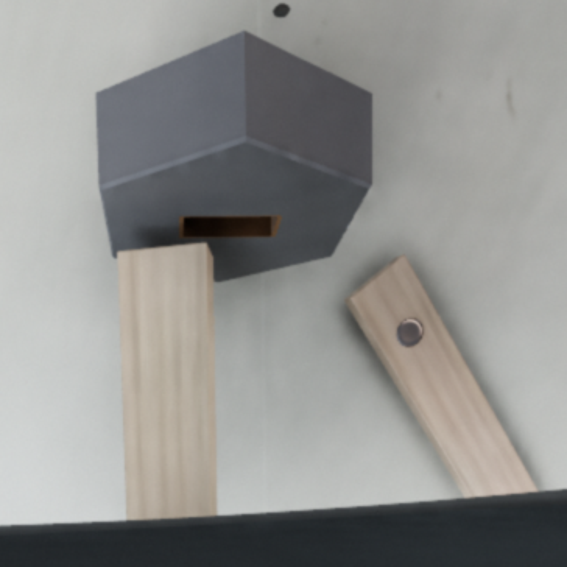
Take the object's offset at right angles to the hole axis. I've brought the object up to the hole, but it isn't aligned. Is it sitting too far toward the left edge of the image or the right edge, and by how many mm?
The left edge, 12 mm
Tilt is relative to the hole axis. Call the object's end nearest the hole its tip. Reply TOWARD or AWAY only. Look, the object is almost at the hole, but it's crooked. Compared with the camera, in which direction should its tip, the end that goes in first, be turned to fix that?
AWAY
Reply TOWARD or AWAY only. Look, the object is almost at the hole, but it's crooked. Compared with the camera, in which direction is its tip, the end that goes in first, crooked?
TOWARD
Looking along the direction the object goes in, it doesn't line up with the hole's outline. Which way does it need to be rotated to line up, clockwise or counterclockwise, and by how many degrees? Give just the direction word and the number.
clockwise 14
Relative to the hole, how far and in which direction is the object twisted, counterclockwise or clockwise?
It's twisted 14° counterclockwise.
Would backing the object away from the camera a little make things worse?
No
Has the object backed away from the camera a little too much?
No
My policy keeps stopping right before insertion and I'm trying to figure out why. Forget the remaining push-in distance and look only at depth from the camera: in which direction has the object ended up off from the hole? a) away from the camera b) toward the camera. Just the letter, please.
b
